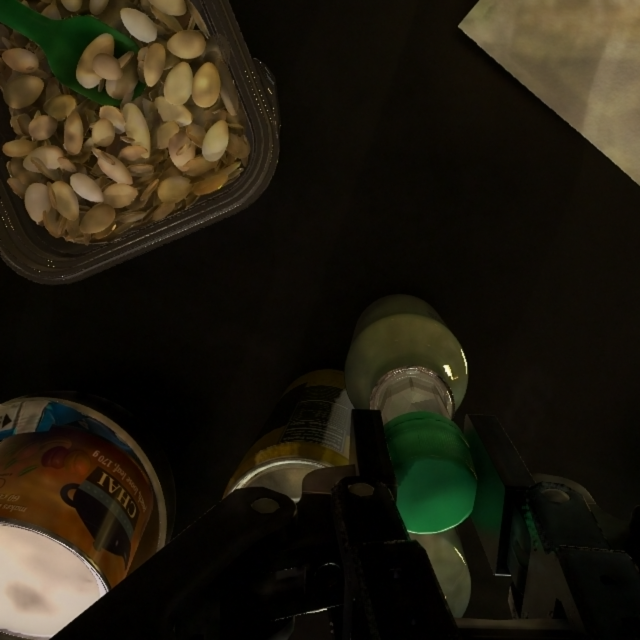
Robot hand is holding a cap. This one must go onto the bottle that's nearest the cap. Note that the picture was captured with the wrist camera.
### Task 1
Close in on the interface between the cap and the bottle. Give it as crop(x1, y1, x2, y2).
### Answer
crop(310, 320, 510, 520)
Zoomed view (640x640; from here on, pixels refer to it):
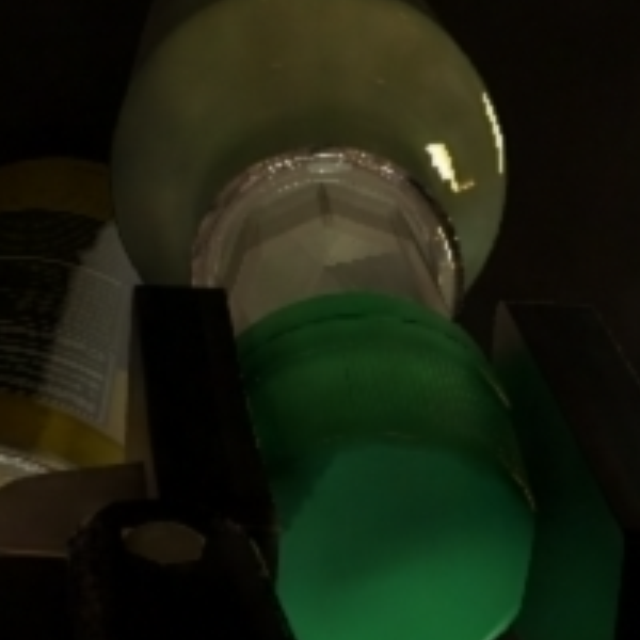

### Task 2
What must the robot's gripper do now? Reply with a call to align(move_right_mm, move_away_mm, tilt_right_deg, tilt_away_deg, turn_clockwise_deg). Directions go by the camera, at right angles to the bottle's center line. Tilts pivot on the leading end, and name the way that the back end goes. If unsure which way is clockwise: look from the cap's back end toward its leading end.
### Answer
align(0.3, -2.3, -1, -19, 0)

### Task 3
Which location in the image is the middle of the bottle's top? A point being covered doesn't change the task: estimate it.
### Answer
[334, 326]

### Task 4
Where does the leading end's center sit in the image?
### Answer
[346, 417]

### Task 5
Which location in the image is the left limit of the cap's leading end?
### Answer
[197, 441]

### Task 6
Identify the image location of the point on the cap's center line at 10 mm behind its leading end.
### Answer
[363, 495]

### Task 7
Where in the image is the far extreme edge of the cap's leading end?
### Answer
[367, 534]

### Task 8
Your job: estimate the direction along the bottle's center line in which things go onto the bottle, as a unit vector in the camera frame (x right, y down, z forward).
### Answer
[0.09, -0.13, 0.99]

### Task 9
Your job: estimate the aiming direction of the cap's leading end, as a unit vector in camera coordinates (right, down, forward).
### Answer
[0.01, -0.44, 0.90]

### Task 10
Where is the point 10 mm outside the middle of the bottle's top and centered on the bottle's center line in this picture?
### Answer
[340, 358]

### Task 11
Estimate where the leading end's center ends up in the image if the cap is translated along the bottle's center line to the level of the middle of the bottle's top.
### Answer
[335, 350]
